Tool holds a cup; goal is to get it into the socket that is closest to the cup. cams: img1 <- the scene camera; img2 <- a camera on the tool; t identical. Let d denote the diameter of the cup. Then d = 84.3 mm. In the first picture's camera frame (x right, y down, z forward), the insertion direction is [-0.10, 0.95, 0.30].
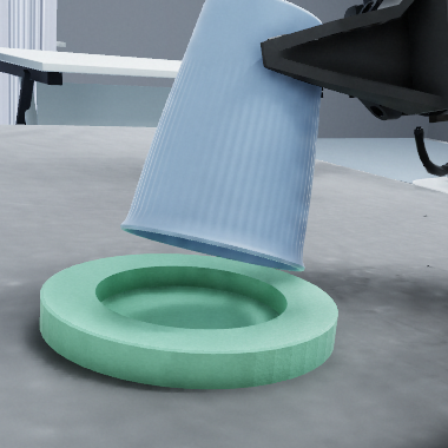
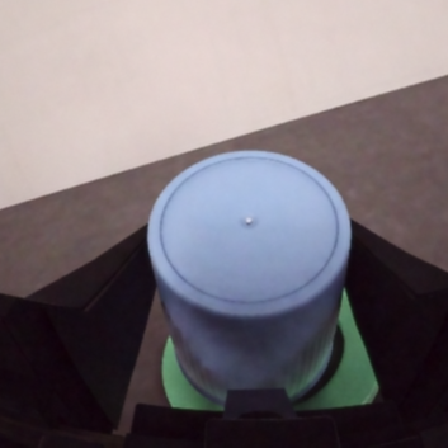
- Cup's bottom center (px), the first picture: (212,251)
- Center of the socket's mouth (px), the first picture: (192,294)
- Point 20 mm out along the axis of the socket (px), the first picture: (195,252)
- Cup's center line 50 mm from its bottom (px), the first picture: (236,143)
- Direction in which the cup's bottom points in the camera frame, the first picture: [-0.22, 0.98, -0.03]
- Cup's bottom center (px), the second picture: (253,335)
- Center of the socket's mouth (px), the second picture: (268,344)
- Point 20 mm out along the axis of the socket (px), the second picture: (261,326)
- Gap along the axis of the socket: 21 mm
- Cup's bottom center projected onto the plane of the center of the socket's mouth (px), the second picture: (261,354)
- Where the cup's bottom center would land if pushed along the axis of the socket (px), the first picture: (208,296)
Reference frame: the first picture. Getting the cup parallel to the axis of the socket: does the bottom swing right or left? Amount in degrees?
Right, 8 degrees
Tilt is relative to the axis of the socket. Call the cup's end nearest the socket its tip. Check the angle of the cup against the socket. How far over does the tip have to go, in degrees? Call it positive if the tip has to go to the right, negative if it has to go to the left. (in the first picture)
+8°
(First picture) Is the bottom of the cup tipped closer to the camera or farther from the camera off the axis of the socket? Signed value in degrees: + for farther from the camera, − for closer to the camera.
-19
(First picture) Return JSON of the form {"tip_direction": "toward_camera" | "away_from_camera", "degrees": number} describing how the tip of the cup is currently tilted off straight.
{"tip_direction": "toward_camera", "degrees": 19}
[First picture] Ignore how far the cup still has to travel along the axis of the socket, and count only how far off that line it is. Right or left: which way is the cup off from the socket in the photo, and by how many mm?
Right, 7 mm
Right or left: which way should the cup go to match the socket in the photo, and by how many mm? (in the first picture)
Left, 7 mm
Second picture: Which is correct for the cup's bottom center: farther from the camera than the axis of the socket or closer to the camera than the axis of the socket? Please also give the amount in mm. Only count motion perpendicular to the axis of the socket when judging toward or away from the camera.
Closer, 5 mm
